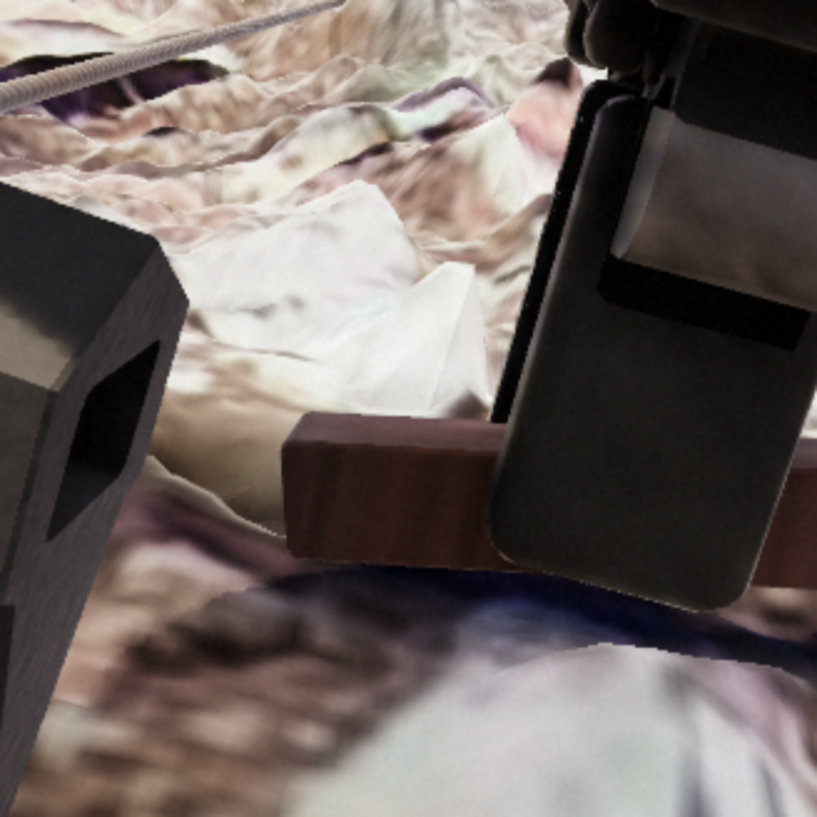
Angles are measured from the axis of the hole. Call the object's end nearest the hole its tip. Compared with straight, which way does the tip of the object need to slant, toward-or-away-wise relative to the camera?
Toward the camera

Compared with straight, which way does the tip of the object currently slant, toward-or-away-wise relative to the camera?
Away from the camera

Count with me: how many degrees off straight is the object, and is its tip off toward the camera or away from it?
4.6 degrees, away from the camera.

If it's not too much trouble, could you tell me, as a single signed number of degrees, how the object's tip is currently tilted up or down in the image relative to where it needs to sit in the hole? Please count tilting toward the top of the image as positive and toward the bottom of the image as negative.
-17.2°

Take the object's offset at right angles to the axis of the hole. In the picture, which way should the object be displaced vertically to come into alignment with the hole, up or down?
Down
